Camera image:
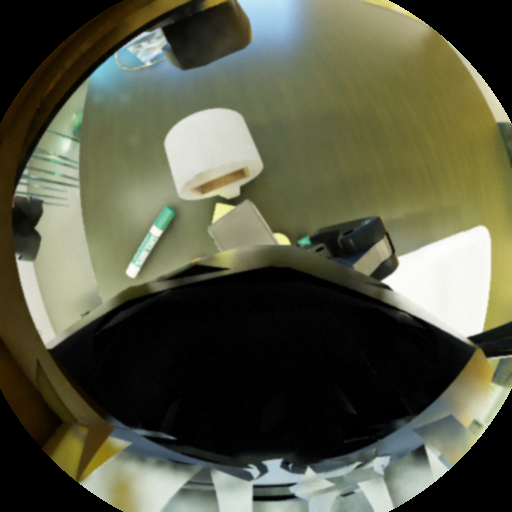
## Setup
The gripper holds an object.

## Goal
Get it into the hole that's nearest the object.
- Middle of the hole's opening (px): [221, 182]
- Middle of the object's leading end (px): [231, 215]
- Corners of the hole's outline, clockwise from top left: [193, 188], [243, 168], [246, 177], [203, 194]
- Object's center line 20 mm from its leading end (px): [241, 232]
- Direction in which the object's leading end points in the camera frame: [-0.53, -0.85, 0.06]
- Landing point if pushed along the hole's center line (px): [220, 184]
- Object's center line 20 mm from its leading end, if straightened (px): [238, 235]
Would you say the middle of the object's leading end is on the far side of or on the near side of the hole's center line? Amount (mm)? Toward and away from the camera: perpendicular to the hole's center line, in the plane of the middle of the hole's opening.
Hard to tell from this view: probably between 4.0 mm to the far side and 17.0 mm to the far side. I'd look again from closer, or from another side.
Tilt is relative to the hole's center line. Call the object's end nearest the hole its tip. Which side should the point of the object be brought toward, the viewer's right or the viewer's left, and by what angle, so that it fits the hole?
The viewer's right, 12°
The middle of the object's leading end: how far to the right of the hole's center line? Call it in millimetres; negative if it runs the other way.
-2.2
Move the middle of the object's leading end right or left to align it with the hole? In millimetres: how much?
2.2 mm right
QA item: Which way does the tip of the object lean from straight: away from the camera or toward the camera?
The tip leans 10° away from the camera.
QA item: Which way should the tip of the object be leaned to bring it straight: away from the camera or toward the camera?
The tip should be leaned 10° toward the camera.
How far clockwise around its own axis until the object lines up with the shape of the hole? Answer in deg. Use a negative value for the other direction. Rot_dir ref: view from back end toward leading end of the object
6
